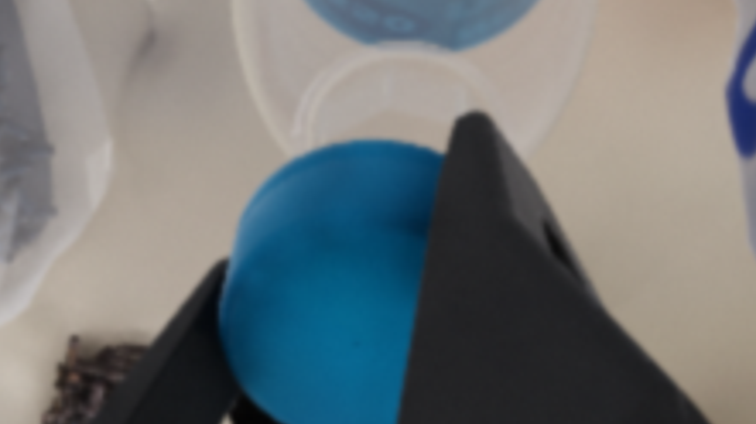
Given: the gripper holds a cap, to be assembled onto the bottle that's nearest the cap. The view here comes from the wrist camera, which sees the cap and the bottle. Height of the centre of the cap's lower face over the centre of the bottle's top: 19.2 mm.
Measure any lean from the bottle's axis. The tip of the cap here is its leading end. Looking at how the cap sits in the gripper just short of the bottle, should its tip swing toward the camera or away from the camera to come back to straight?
Its tip should swing 6° away from the camera.

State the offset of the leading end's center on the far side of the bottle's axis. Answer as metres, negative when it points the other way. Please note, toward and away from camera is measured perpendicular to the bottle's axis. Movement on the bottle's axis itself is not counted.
-0.0023
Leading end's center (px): (378, 257)
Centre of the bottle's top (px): (401, 193)
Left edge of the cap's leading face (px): (235, 245)
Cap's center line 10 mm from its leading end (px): (372, 315)
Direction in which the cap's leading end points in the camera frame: [0.01, -0.46, 0.89]
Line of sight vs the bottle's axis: 29°
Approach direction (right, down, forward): [0.00, -0.36, 0.93]
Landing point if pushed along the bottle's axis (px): (386, 176)
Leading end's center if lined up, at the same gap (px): (395, 275)
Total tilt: 6°
